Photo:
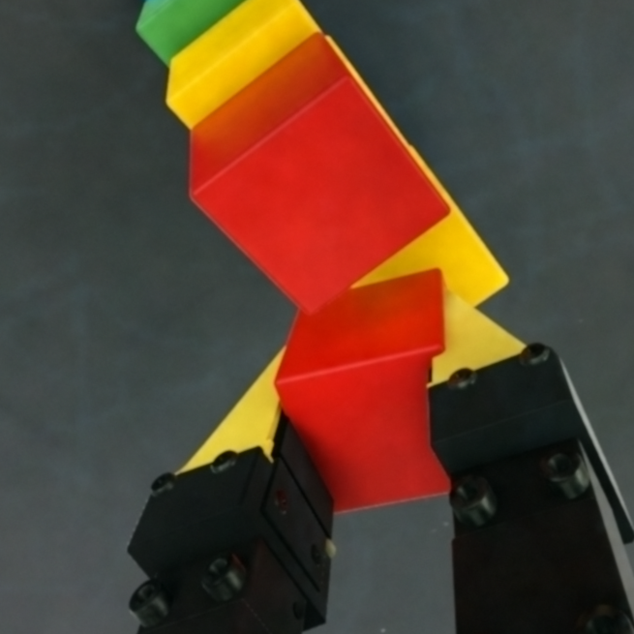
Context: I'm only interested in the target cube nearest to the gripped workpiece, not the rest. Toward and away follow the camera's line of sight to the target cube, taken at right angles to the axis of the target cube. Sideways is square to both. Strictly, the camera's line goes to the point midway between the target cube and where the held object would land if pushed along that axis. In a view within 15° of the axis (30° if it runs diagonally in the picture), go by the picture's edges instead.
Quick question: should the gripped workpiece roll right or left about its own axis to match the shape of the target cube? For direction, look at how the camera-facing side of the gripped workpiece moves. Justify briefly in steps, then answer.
Across its leading end, its midline runs from (323, 358) to (460, 327)
Matched to the target cube, that would run from (333, 375) to (451, 309)
So it's rolled about 17° right
So: Left

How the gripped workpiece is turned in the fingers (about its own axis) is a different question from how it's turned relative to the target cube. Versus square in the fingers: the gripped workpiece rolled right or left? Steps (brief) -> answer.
Across its leading end, its midline runs from (323, 358) to (460, 327)
Square in the fingers, that would run from (327, 366) to (456, 318)
So it's rolled about 8° right
So: Right

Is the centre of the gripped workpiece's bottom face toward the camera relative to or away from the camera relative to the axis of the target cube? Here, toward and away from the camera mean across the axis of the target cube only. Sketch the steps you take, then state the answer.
Leading end at (390, 343), target cube at (425, 279)
Gap along the axis ≈ 10.9 mm
Pushed straight on, it lands at (378, 314)
Its miss has a component of 11.2 px away from the camera
Scale that way ≈ 3.61 px/mm
Offset = 11.2 / 3.61 = 3.1 mm
So: Away

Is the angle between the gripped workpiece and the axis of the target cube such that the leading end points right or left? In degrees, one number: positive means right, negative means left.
14

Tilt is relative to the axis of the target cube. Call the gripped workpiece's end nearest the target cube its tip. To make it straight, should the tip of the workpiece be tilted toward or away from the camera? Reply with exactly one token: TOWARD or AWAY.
TOWARD
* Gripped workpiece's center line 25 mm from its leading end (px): (382, 418)
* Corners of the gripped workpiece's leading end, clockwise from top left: (300, 298), (440, 264), (477, 386), (345, 414)
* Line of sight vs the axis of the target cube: 36 deg
